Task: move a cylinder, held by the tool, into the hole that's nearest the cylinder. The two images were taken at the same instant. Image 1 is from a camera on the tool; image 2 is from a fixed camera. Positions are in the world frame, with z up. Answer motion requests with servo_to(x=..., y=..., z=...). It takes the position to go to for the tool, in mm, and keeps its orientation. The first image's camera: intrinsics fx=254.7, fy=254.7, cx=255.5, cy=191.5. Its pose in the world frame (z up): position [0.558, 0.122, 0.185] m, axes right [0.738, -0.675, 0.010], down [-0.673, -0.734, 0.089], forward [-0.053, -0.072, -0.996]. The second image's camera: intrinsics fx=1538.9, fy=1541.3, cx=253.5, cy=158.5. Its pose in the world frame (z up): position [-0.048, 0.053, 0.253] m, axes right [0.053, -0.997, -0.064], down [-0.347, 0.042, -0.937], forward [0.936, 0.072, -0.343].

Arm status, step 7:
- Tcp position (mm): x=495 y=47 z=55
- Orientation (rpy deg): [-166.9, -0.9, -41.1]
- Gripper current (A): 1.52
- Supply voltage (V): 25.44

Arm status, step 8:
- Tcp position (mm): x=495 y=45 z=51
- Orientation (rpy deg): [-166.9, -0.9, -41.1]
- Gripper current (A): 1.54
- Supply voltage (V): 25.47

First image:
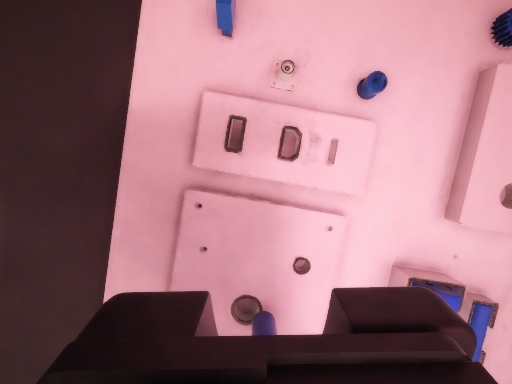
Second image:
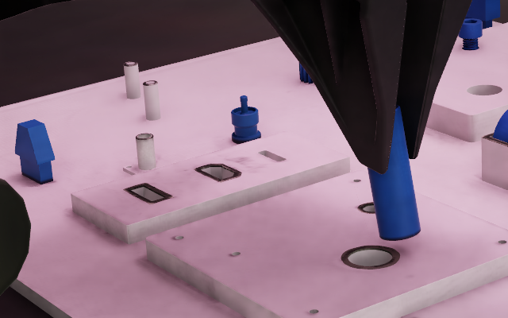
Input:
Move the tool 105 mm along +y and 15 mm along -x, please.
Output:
servo_to(x=480, y=150, z=51)
